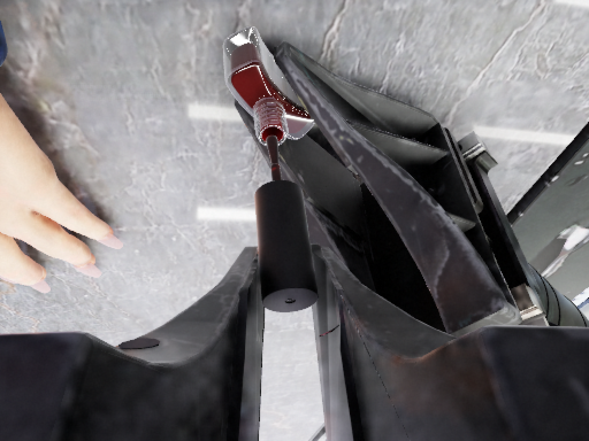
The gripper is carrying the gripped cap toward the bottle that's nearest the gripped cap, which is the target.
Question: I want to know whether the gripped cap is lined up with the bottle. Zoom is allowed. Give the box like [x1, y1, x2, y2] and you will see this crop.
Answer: [230, 80, 360, 210]
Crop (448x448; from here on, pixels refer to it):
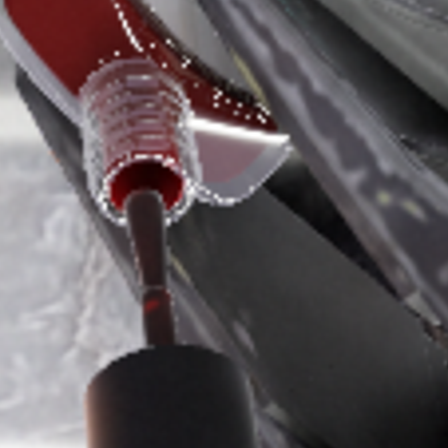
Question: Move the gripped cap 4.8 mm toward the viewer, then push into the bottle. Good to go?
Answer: Not yet. That move goes the wrong way. Tilt the gripped cap's tail end 3.3° toward the viewer, pivoting on its leading end. Move the gripped cap 4.8 mm away from the viewer. Then slide it straight in.
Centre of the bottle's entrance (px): (146, 189)
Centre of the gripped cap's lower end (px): (143, 198)
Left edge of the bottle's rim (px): (110, 193)
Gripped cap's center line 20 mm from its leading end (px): (160, 355)
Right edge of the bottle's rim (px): (181, 185)
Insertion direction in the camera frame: [-0.10, -0.78, 0.62]
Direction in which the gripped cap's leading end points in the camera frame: [-0.11, -0.81, 0.57]
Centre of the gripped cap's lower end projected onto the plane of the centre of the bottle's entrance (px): (138, 154)
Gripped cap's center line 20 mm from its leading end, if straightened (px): (159, 346)
